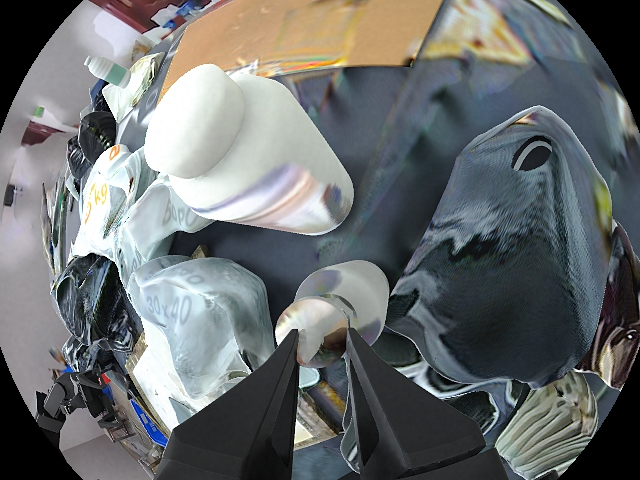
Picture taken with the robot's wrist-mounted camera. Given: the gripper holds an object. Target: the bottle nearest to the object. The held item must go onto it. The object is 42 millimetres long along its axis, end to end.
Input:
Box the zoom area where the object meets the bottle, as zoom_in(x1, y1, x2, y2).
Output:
zoom_in(230, 250, 390, 410)
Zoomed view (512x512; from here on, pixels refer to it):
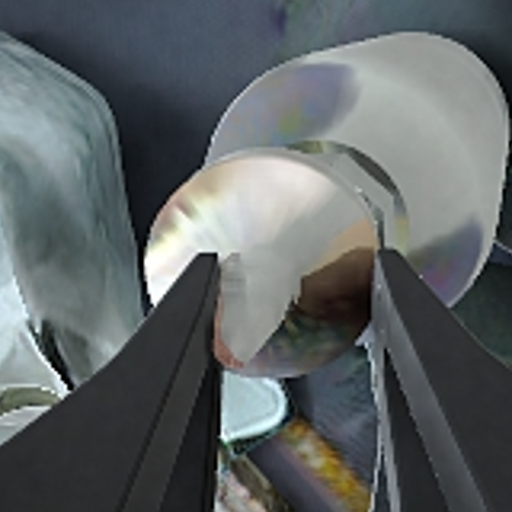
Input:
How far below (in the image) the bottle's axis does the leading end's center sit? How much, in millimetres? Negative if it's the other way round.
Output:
-0.7
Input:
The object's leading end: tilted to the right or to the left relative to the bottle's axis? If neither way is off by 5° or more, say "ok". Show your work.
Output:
Leading end at [270, 250]
30 mm back along its center line: [245, 317]
If it were straight, that would be at [197, 317]
The difference has a component of 46.5 px to the right
At about 6.98 px/mm, that's 46.5 / 6.98 = 6.7 mm
Its back end leans asin(6.7 / 30) = 13° that way, so its leading end points to the left
Final answer: Left
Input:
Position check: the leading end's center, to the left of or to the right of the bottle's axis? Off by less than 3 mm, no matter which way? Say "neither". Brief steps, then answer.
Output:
Leading end at [270, 250], bottle at [303, 244]
Gap along the axis ≈ 6.9 mm
Pushed straight on, it lands at [283, 238]
Its miss has a component of 20.8 px to the left
Scale that way ≈ 5.37 px/mm
Offset = 20.8 / 5.37 = 3.9 mm
Final answer: Left
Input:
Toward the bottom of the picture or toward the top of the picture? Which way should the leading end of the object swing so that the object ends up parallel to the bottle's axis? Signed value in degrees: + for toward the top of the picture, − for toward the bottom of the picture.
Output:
2
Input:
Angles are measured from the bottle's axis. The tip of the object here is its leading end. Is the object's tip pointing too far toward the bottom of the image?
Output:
Yes
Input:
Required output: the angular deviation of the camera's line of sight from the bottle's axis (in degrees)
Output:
25°
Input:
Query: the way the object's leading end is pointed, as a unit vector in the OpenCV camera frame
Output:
[0.09, 0.07, 0.99]
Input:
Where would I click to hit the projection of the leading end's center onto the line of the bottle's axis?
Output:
[292, 257]
